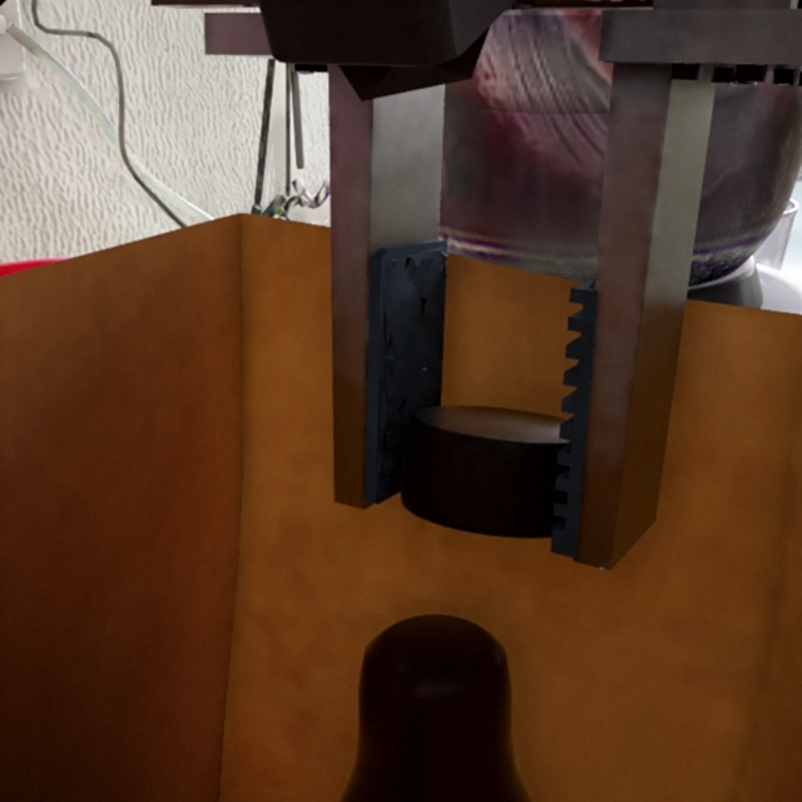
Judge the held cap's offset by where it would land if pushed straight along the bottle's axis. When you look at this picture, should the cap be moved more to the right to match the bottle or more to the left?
left
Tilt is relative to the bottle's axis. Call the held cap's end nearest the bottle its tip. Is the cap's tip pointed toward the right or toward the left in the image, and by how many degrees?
Toward the left, 6°
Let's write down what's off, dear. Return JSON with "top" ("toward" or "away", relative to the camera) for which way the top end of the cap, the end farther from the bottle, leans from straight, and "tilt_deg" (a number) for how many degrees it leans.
{"top": "away", "tilt_deg": 12}
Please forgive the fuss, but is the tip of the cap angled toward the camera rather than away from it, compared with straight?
Yes
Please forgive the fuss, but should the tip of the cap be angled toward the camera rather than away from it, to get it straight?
No
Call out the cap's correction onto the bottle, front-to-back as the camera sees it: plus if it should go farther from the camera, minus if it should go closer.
-1.1 mm
